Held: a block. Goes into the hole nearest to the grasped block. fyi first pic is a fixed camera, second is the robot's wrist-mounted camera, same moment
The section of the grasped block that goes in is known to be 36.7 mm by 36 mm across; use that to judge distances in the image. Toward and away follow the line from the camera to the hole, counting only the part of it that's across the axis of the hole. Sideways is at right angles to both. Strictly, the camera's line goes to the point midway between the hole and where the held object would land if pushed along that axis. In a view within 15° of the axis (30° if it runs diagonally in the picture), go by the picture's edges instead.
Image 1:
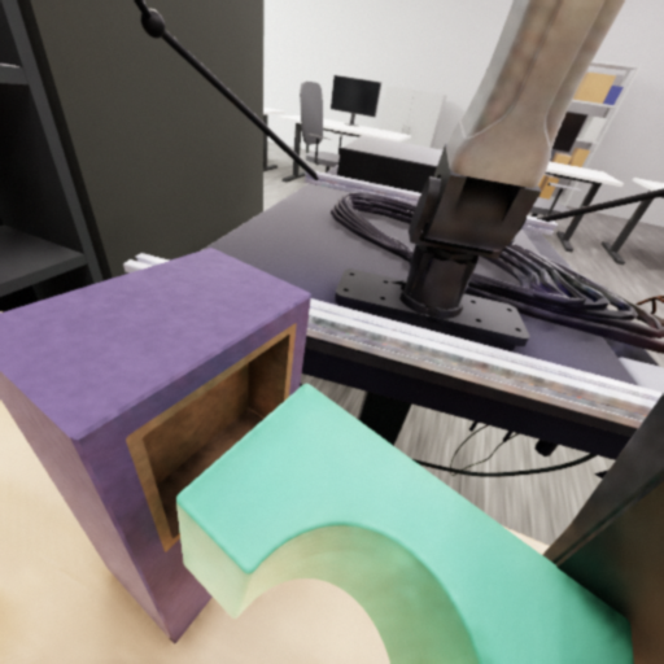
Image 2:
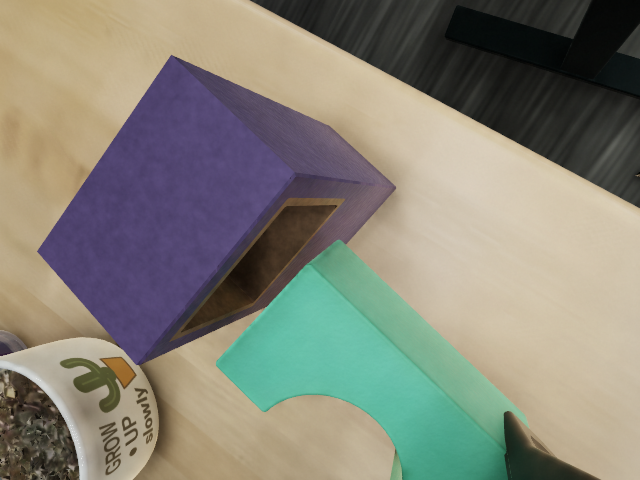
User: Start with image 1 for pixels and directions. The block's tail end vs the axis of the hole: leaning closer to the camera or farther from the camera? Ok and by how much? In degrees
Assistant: Farther, 5.9°

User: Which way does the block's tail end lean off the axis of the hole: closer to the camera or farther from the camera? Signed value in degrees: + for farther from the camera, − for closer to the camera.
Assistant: 5.9

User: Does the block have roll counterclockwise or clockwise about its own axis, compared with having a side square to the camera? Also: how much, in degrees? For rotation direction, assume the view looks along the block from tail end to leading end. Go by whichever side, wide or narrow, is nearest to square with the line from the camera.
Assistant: Clockwise, 21.6°

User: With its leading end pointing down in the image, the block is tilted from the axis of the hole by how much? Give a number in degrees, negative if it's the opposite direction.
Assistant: -4.4

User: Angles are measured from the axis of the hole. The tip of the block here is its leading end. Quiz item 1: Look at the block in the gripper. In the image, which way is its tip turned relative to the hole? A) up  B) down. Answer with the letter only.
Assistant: A

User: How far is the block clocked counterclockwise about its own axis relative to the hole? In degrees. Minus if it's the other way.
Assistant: 0.5

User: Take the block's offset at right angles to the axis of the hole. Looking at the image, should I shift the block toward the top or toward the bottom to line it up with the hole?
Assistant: Shift it toward the top of the image.

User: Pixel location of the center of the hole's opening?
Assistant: (233, 432)

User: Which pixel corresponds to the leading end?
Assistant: (245, 469)

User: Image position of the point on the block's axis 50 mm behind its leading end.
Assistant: (429, 636)

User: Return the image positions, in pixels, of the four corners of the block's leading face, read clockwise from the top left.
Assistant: (172, 497), (306, 380), (283, 454), (181, 562)

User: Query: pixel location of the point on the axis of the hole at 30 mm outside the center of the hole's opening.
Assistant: (331, 503)

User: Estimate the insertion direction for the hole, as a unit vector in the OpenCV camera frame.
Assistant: [-0.83, -0.41, 0.36]

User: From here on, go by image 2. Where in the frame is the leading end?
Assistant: (281, 295)

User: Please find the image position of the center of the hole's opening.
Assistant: (266, 262)

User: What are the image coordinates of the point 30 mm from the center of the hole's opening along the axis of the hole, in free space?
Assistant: (346, 343)

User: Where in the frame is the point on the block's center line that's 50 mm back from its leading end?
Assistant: (415, 426)

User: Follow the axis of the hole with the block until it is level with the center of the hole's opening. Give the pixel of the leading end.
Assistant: (260, 273)

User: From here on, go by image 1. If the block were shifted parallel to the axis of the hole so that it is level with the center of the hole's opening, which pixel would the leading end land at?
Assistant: (220, 450)

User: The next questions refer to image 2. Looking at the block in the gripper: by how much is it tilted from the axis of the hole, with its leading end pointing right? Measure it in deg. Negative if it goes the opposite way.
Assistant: -1.4

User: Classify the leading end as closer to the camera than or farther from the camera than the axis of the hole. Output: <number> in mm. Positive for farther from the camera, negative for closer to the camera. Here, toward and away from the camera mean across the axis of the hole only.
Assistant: 3.8

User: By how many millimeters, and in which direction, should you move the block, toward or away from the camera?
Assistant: 3.8 mm toward the camera
